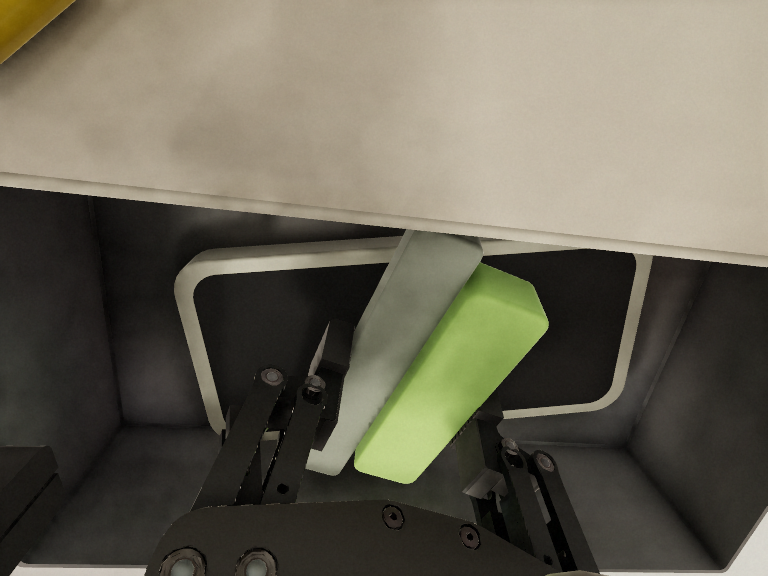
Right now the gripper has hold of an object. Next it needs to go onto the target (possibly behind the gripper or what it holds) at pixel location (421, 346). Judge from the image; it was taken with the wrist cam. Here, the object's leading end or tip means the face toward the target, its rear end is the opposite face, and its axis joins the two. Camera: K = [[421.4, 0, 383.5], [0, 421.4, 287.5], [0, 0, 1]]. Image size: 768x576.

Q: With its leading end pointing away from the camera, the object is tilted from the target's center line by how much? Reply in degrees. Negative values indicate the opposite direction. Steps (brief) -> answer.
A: If it were straight, the object would be seen about 35° from end-on
It's seen about 46° from end-on
Its rear end leans 46 - 35 = 11° farther from the camera, so its leading end points closer to the camera
So: -11
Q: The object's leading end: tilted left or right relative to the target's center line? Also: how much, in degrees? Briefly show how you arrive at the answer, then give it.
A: Leading end at (403, 367)
10 mm back along its center line: (403, 393)
If it were straight, that would be at (407, 387)
The difference has a component of 5.6 px left
At about 3.45 px/mm, that's 5.6 / 3.45 = 1.6 mm
Its rear end leans asin(1.6 / 10) = 9° that way, so its leading end points right
So: 9 deg right
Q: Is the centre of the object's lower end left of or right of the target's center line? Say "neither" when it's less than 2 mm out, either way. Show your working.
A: Leading end at (403, 367), target at (421, 346)
Gap along the axis ≈ 20.8 mm
Pushed straight on, it lands at (396, 334)
Its miss has a component of 20.9 px left
Scale that way ≈ 2.79 px/mm
Offset = 20.9 / 2.79 = 7.5 mm
So: Left
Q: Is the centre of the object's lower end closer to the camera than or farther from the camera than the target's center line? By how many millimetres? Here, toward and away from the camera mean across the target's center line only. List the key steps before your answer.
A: Leading end at (403, 367), target at (421, 346)
Gap along the axis ≈ 20.8 mm
Pushed straight on, it lands at (396, 334)
Its miss has a component of 17.5 px closer to the camera
Scale that way ≈ 2.4 px/mm
Offset = 17.5 / 2.4 = 7.3 mm
So: 7.3 mm closer
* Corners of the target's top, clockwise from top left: (163, 263), (662, 228), (621, 410), (213, 447)
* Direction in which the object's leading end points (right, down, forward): [0.04, -0.58, 0.81]
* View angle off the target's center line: 33 deg
